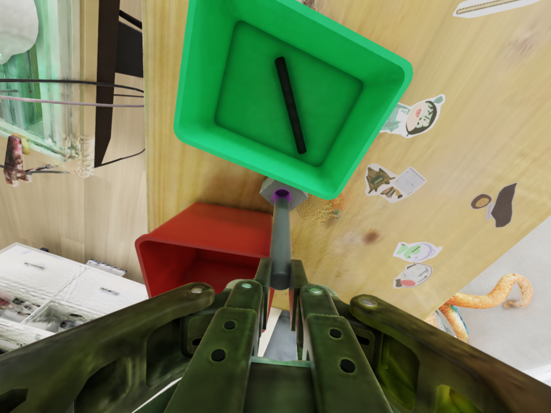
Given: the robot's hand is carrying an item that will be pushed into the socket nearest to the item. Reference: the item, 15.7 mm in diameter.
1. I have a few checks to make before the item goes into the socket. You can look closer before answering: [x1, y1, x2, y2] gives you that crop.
[240, 150, 340, 250]
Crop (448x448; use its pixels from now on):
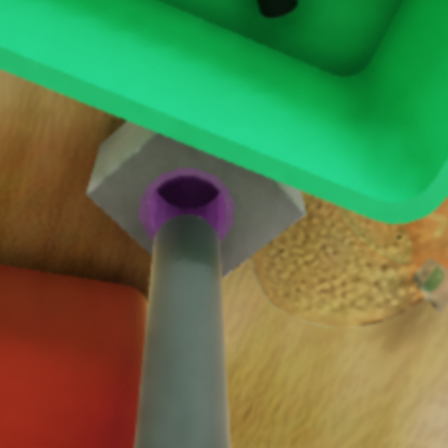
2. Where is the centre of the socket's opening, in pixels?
(187, 212)
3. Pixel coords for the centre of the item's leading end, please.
(186, 241)
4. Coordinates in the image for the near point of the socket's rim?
(188, 175)
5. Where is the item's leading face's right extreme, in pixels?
(219, 242)
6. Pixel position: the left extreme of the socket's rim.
(147, 210)
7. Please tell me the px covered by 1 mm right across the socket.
4.0
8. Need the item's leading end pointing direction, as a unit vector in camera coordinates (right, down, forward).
[0.04, -0.46, 0.89]
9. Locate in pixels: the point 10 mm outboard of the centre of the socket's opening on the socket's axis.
(186, 230)
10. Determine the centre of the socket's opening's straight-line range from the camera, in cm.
21.5 cm
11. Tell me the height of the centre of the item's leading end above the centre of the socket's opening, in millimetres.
8 mm
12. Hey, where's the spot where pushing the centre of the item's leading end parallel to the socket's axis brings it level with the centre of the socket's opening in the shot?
(187, 225)
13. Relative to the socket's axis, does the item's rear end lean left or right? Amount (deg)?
0°
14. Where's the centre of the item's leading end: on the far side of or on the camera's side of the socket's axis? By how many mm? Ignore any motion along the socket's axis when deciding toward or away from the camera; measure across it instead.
Far side, 4 mm
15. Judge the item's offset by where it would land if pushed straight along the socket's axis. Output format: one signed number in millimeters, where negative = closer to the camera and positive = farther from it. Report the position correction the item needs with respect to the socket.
-4
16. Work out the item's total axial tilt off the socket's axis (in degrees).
1°
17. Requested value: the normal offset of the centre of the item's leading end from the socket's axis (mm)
4 mm
